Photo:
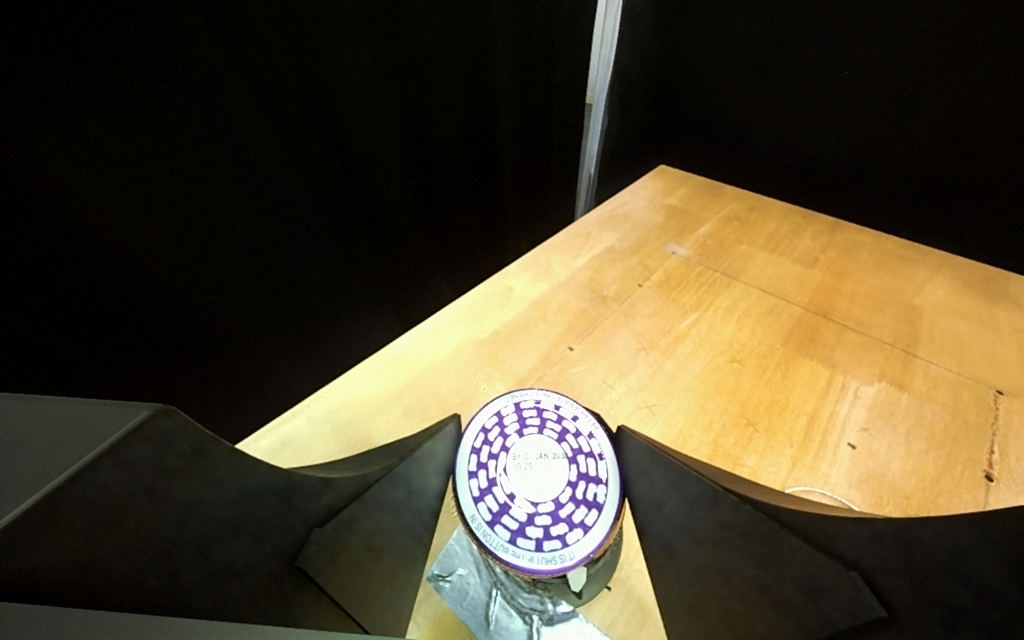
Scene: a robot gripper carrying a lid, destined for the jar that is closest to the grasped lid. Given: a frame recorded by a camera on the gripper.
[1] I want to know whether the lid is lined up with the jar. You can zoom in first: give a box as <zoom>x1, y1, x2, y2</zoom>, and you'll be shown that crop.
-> <zoom>360, 310, 690, 640</zoom>
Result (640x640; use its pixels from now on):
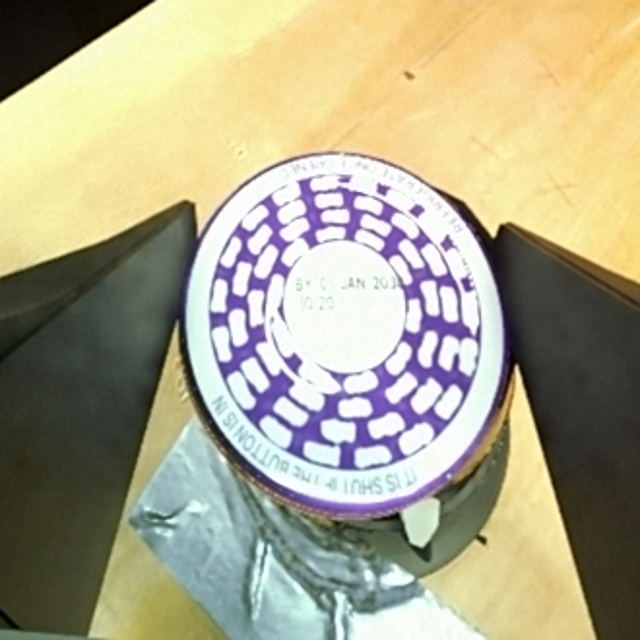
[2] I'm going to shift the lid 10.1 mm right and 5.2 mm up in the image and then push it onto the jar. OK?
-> Not yet. Tilt the lid's top 6° left and 2° up in the image, pivoting on its bottom. Then make that move, and guide it straight on.
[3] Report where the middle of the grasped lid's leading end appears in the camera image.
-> (340, 311)
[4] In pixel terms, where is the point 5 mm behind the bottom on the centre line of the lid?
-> (343, 305)
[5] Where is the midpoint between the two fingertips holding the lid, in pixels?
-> (339, 224)
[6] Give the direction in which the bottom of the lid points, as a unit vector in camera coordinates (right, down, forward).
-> [-0.06, 0.61, 0.79]
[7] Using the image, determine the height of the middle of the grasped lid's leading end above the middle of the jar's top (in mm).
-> 7.4 mm
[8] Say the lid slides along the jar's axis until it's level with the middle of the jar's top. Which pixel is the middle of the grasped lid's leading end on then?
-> (340, 320)
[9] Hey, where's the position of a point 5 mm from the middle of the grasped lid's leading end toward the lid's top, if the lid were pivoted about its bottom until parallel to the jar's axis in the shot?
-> (340, 304)
